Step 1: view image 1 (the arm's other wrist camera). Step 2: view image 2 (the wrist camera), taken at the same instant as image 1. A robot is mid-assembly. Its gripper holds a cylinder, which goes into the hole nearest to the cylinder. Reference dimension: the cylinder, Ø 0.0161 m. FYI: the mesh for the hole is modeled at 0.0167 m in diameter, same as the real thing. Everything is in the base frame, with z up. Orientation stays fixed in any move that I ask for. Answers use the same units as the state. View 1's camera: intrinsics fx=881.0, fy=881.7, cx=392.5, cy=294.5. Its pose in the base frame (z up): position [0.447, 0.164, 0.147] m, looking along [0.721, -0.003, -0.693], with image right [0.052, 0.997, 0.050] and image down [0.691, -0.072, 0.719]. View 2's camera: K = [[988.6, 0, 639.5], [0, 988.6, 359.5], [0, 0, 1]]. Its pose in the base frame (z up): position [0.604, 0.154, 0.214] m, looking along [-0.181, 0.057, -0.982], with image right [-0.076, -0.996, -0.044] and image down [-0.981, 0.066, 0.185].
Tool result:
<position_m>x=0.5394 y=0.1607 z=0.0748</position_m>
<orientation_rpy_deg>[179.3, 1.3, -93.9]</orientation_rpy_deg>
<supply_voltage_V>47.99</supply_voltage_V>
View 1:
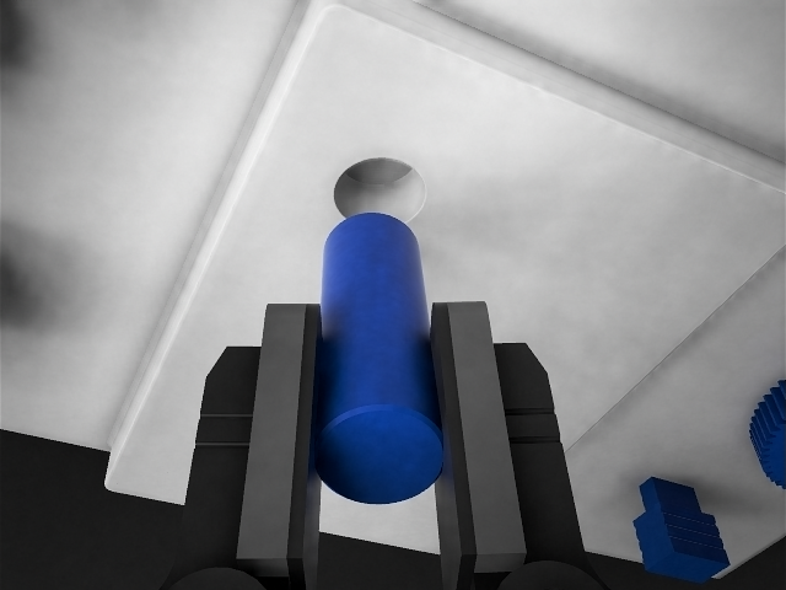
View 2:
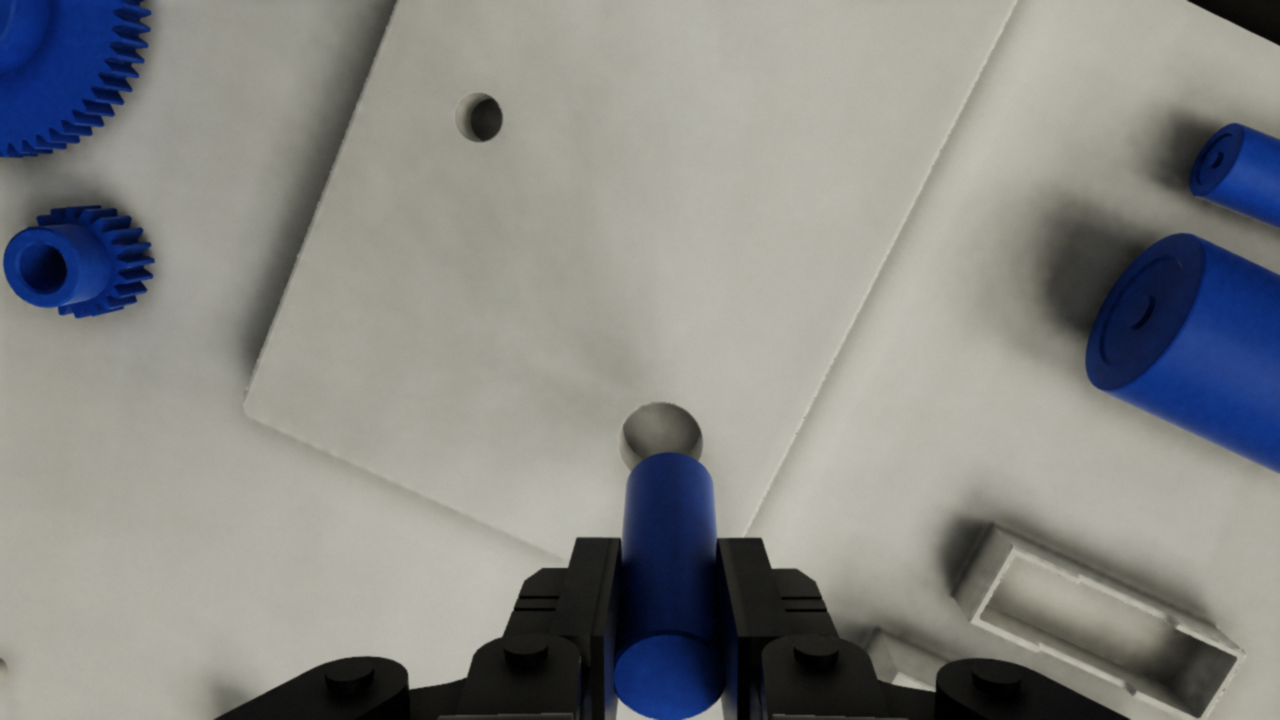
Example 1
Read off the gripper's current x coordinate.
0.5394 m
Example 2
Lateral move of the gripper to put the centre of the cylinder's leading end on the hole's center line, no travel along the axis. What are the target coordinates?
x=0.5429 y=0.1627 z=0.0748
